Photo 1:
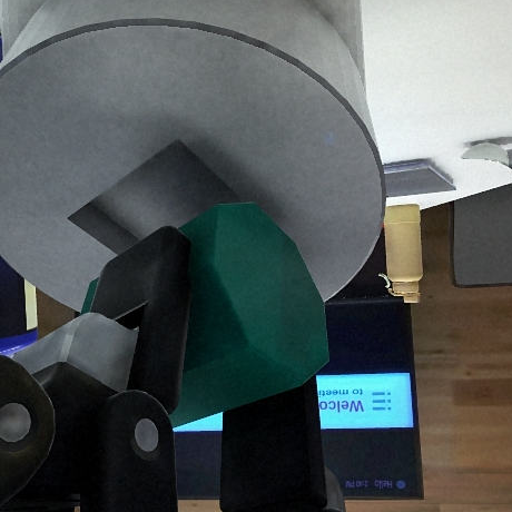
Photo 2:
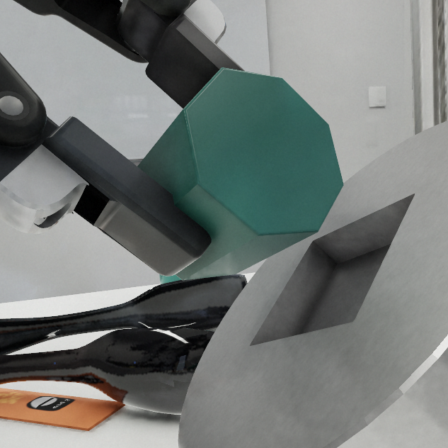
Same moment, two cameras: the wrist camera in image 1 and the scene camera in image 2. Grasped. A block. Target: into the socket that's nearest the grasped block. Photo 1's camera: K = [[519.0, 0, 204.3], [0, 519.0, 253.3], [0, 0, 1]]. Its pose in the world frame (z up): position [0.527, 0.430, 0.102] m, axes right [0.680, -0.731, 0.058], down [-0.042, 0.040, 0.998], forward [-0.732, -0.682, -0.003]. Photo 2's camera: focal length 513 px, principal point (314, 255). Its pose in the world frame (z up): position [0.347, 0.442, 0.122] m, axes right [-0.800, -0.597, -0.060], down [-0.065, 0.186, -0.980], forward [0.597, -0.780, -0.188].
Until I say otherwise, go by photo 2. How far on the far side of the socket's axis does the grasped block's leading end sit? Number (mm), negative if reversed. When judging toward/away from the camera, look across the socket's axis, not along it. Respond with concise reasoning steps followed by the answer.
Photo 2: leading end at (285, 233), socket at (328, 272)
Photo 1: leading end at (209, 258), socket at (171, 225)
Let g be the gap along the axis, d the offset away from photo 2's camera, and s the offset downward in photo 2
s ≈ 0.4 mm
In photo 2 it looks 15.3 mm out along the axis: 0.93 g + 0.36 d = 15.3
In photo 1 it looks 10.6 mm across the axis (right is positive): 0.96 d - 0.26 s = 10.6
Solving: g = 12.1 mm, d = 11.1 mm
Final answer: 11.1
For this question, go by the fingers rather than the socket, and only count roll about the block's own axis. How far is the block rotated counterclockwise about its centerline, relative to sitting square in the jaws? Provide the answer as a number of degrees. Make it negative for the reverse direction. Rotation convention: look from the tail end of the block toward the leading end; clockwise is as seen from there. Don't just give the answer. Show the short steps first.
Across its leading end, its midline runs from (269, 260) to (299, 208)
Square in the fingers, that would run from (268, 260) to (300, 208)
So it's rolled about 1° counterclockwise
Final answer: 1
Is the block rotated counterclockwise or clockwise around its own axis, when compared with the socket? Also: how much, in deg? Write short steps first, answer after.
Across its leading end, its midline runs from (269, 260) to (299, 208)
Matched to the socket, that would run from (268, 260) to (299, 208)
So it's rolled about 1° counterclockwise
Final answer: 1 degree counterclockwise
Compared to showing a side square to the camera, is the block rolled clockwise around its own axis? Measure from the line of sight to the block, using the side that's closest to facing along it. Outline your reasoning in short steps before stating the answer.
Across its leading end, its midline runs from (269, 260) to (299, 208)
Square to the camera, that would run from (261, 260) to (308, 206)
So it's rolled about 35° counterclockwise
Final answer: no
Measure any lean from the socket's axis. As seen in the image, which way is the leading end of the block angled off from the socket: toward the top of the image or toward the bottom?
top
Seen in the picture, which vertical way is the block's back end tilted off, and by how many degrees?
Down, 2°
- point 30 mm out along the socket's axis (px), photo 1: (156, 318)
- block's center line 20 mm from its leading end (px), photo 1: (202, 323)
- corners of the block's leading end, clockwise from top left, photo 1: (127, 270), (250, 196), (299, 245), (177, 306)
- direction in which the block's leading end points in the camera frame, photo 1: [0.09, -0.72, 0.69]
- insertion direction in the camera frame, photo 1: [0.07, -0.74, 0.67]
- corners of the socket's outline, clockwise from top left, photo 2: (312, 240), (415, 192), (353, 321), (248, 346)
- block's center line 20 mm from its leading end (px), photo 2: (226, 181)
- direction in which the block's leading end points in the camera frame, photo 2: [0.71, 0.62, 0.32]
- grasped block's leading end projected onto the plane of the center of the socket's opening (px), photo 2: (317, 263)
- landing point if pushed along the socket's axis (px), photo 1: (212, 223)
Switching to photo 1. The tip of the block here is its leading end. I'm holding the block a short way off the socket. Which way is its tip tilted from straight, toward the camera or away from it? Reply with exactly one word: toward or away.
away
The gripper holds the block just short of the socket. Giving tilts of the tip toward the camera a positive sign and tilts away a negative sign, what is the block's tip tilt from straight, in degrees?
-2°
